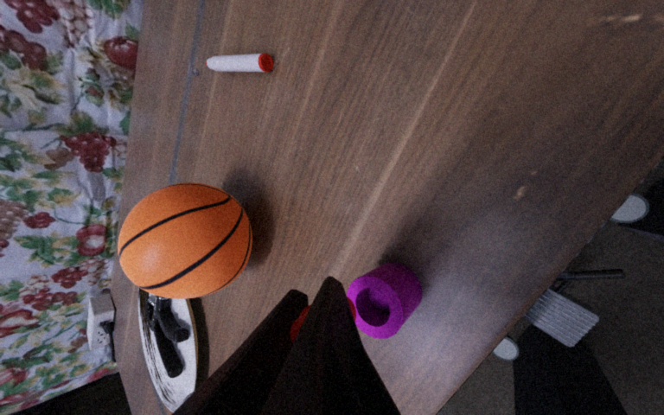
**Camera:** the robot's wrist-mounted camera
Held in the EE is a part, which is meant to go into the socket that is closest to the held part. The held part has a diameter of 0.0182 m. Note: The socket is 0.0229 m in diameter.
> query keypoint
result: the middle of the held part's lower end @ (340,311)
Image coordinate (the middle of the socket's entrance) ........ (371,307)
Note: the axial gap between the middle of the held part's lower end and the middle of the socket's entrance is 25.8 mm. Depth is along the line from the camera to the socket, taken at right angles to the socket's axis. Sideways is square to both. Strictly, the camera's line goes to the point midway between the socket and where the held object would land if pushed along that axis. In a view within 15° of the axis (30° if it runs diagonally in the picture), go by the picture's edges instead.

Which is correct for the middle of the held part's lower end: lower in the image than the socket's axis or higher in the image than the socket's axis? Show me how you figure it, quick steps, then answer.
Leading end at (340,311), socket at (371,307)
Gap along the axis ≈ 25.8 mm
Pushed straight in, it lands at (363,295)
Its miss has a component of 14.0 px toward the top of the picture
Scale that way ≈ 1.77 px/mm
Offset = 14.0 / 1.77 = 7.9 mm
So: higher
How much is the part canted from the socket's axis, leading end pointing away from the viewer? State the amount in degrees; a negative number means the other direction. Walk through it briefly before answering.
Leading end at (340,311)
10 mm back along its center line: (333,316)
If it were straight, that would be at (328,319)
The difference has a component of 4.7 px toward the viewer
At about 1.5 px/mm, that's 4.7 / 1.5 = 3.1 mm
Its back end leans asin(3.1 / 10) = 18° that way, so its leading end points away from the viewer
So: 18
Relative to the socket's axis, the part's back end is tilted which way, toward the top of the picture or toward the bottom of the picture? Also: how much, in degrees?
0°
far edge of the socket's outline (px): (359,315)
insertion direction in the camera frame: [0.59, -0.03, 0.80]
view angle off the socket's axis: 36°
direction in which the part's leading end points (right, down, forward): [0.38, 0.18, 0.91]
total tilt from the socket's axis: 18°
